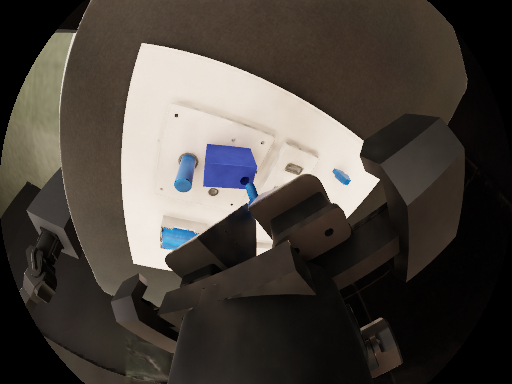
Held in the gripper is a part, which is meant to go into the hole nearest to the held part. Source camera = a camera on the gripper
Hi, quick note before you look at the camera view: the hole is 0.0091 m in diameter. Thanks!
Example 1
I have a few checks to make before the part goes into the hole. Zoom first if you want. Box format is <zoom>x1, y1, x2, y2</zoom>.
<zoom>200, 130, 300, 230</zoom>
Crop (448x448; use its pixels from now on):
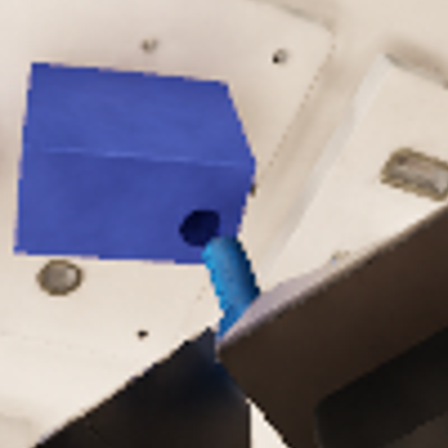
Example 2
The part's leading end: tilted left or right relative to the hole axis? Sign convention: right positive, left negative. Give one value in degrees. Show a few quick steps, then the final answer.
Leading end at (223, 250)
10 mm back along its center line: (235, 286)
If it were straight, that would be at (231, 283)
The difference has a component of 3.0 px right
At about 5.39 px/mm, that's 3.0 / 5.39 = 0.6 mm
Its back end leans asin(0.6 / 10) = 3° that way, so its leading end points left
Answer: -3
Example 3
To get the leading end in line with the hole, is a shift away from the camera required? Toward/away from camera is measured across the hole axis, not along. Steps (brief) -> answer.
Leading end at (223, 250), hole at (202, 228)
Gap along the axis ≈ 6.1 mm
Pushed straight in, it lands at (218, 232)
Its miss has a component of 7.6 px away from the camera
Scale that way ≈ 3.96 px/mm
Offset = 7.6 / 3.96 = 1.9 mm
Answer: No
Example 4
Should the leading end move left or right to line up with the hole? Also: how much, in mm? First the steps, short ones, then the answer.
Leading end at (223, 250), hole at (202, 228)
Gap along the axis ≈ 6.1 mm
Pushed straight in, it lands at (218, 232)
Its miss has a component of 14.5 px right
Scale that way ≈ 5.01 px/mm
Offset = 14.5 / 5.01 = 2.9 mm
Answer: Left, 2.9 mm
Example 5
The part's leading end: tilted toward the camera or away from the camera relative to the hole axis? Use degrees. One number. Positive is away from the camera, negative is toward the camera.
-6
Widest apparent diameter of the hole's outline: 46 px
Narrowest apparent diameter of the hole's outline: 36 px
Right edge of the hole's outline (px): (224, 222)
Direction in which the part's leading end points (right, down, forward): [-0.26, -0.69, 0.68]
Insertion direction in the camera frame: [-0.19, -0.64, 0.75]
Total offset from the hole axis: 3.5 mm
